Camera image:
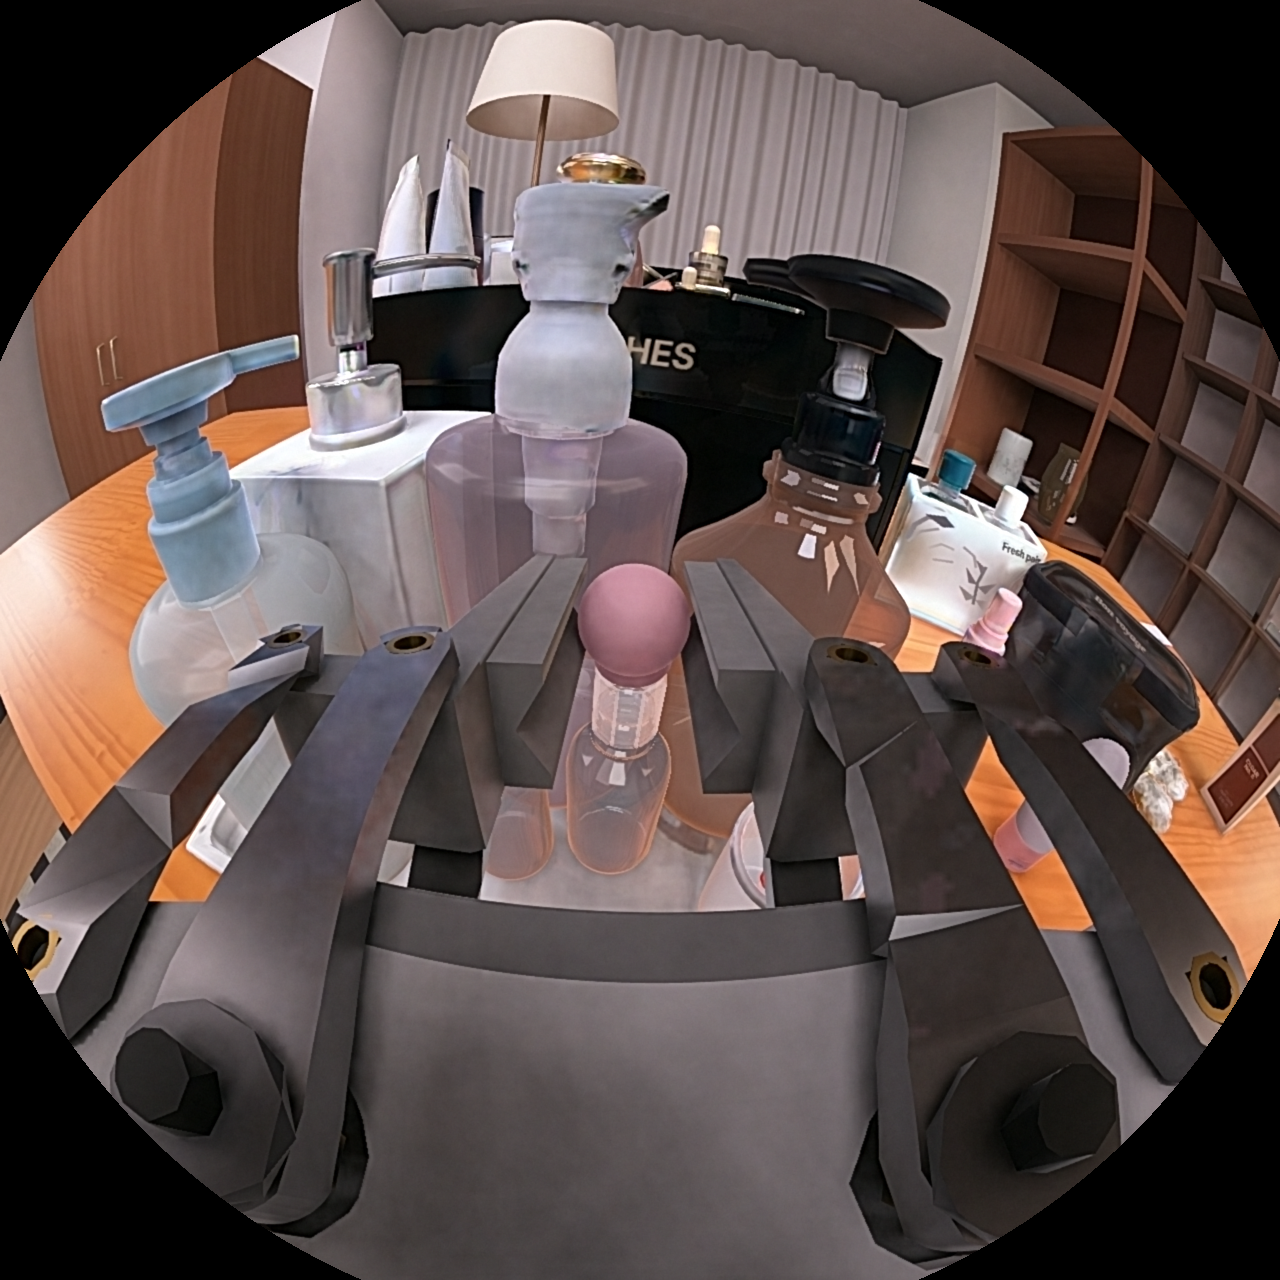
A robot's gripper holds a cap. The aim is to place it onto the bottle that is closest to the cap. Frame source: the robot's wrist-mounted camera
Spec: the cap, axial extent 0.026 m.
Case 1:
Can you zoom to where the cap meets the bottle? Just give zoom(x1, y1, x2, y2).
zoom(520, 550, 720, 750)
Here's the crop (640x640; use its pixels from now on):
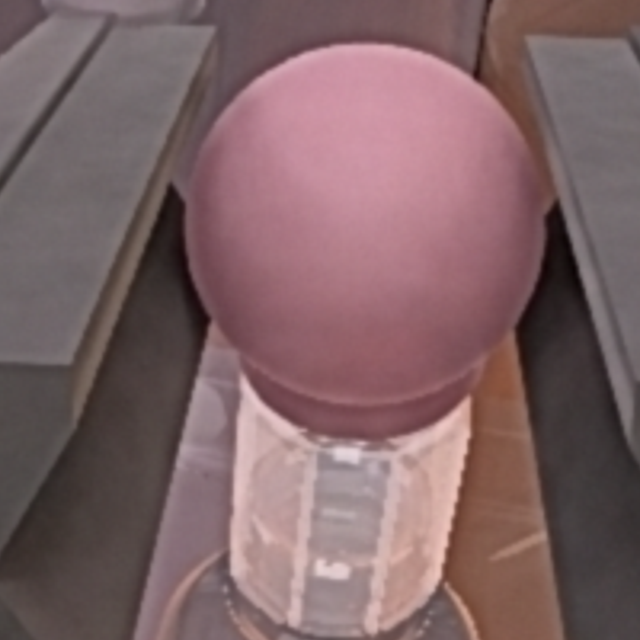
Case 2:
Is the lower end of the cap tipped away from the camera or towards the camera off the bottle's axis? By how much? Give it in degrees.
10° away
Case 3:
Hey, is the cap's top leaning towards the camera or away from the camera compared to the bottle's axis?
Towards
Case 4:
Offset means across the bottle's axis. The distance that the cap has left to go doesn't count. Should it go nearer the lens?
Yes
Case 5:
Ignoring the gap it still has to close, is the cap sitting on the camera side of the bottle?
No
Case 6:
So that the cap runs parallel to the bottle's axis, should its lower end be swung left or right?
Left
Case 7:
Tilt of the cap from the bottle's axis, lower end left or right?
Right
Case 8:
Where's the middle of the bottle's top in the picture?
(357, 380)
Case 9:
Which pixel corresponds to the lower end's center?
(361, 340)
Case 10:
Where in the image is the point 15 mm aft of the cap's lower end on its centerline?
(365, 204)
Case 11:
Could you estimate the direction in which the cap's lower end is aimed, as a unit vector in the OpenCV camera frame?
[-0.03, 0.66, 0.75]
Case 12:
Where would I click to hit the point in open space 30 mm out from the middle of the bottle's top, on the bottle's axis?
(402, 40)
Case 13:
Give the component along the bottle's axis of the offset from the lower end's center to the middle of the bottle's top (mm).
2.0
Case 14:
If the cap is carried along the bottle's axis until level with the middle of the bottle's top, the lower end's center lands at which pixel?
(359, 360)
